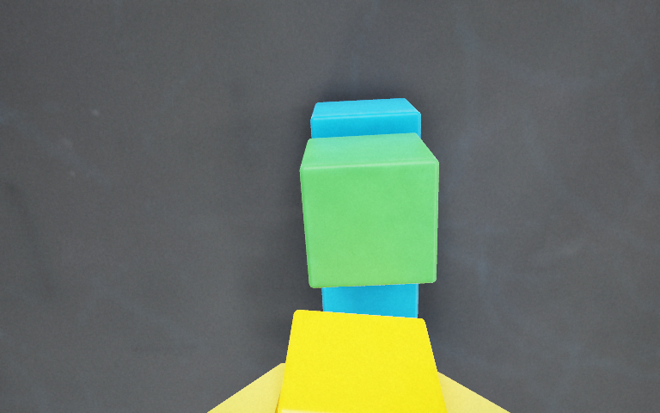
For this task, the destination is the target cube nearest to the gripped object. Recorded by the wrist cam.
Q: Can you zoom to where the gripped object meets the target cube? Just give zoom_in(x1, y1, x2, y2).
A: zoom_in(190, 103, 500, 413)
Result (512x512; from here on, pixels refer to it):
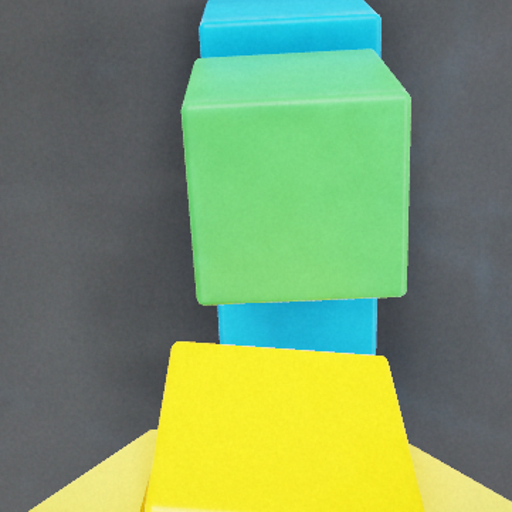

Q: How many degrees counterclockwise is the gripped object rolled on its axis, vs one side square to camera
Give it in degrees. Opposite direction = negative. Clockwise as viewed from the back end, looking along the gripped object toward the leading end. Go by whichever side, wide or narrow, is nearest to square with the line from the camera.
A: -6

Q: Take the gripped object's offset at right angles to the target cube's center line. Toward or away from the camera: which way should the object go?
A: Away from the camera

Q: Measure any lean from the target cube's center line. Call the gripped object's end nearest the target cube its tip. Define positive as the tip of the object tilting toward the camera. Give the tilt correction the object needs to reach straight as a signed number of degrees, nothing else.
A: -3

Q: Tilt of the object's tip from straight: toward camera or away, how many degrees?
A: Toward, 3°

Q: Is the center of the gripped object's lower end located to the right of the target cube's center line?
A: No

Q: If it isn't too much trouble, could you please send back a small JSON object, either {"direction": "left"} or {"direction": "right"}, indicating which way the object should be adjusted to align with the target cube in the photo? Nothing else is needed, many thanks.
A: {"direction": "right"}

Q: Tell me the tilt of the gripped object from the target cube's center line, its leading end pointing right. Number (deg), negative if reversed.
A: 1

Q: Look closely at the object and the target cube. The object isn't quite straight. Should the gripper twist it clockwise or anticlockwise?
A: anticlockwise

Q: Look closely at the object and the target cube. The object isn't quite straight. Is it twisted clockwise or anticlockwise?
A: clockwise

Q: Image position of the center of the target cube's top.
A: (297, 311)

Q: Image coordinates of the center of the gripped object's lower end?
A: (271, 429)

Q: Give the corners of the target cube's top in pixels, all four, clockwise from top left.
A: (212, 241), (380, 235), (377, 377), (221, 382)

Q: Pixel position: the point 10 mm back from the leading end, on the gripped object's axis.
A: (272, 482)

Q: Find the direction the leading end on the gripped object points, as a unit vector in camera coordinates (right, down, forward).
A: [0.03, -0.40, 0.92]

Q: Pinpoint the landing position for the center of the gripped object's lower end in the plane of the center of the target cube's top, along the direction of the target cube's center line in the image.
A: (265, 310)
